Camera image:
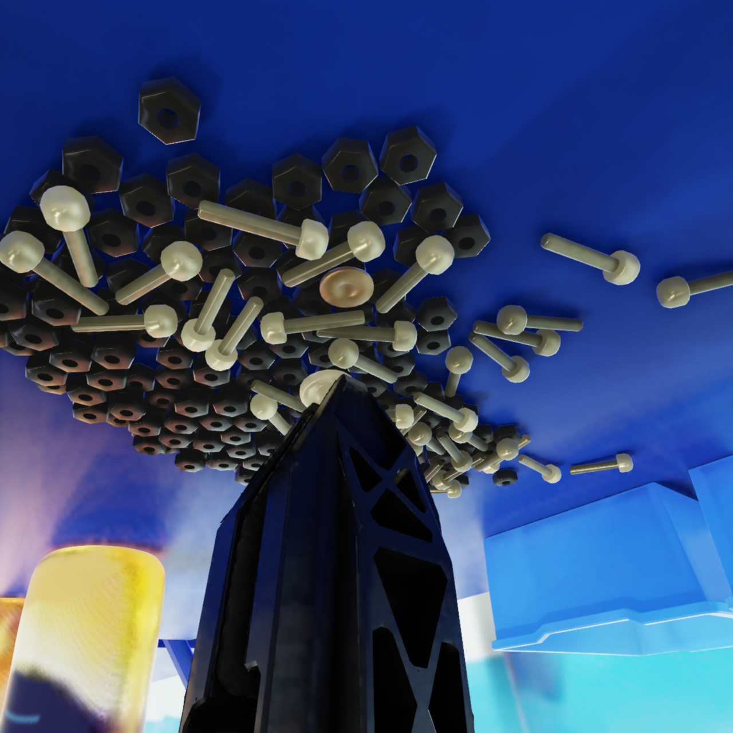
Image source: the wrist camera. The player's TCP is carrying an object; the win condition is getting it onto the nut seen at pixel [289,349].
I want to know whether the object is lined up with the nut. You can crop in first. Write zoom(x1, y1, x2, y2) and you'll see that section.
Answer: zoom(240, 240, 440, 440)
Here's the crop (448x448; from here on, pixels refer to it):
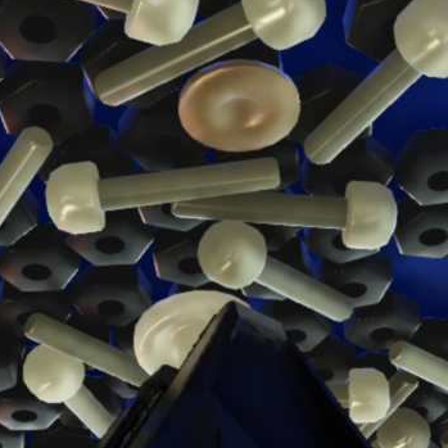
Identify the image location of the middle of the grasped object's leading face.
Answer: [196, 332]
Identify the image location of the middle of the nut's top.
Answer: [110, 244]
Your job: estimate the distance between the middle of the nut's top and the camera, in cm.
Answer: 11.5 cm
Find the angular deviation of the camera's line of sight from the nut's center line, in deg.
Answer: 54°
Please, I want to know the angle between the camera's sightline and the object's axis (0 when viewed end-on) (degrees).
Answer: 50°
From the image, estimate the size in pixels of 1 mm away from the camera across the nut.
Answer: 6.2
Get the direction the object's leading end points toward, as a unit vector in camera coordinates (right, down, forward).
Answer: [-0.14, -0.73, 0.67]
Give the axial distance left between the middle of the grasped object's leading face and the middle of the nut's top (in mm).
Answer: 10 mm
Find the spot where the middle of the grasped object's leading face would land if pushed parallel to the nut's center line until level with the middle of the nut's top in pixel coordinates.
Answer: [194, 243]
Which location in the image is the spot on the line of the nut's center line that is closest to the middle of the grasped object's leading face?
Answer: [107, 335]
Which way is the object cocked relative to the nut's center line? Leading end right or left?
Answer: left
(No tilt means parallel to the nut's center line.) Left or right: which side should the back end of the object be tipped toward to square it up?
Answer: Left
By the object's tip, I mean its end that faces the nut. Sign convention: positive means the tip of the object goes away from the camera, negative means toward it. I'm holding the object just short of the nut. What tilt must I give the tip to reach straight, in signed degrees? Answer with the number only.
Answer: -8
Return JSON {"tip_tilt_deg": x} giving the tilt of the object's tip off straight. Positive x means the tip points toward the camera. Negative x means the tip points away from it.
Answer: {"tip_tilt_deg": -8}
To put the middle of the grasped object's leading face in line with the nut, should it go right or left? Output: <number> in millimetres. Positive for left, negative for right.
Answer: 8
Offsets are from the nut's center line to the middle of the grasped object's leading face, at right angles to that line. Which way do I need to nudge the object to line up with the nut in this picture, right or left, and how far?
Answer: Left, 8 mm
